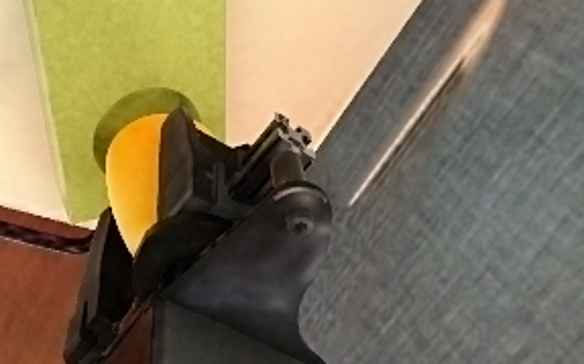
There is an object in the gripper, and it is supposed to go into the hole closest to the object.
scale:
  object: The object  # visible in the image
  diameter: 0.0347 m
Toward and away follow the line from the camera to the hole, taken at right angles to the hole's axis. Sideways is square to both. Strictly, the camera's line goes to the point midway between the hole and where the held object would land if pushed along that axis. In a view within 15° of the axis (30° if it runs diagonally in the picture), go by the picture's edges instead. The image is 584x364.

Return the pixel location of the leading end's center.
(164, 163)
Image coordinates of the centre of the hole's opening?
(147, 138)
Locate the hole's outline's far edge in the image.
(169, 176)
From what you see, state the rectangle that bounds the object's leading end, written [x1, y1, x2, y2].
[106, 112, 223, 209]
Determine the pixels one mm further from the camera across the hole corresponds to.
2.6
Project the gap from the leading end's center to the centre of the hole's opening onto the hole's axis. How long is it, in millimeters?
15.2 mm
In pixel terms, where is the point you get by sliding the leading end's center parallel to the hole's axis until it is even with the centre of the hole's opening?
(149, 137)
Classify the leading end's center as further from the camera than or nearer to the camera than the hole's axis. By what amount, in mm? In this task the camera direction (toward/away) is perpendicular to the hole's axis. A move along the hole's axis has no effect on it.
0.0 mm
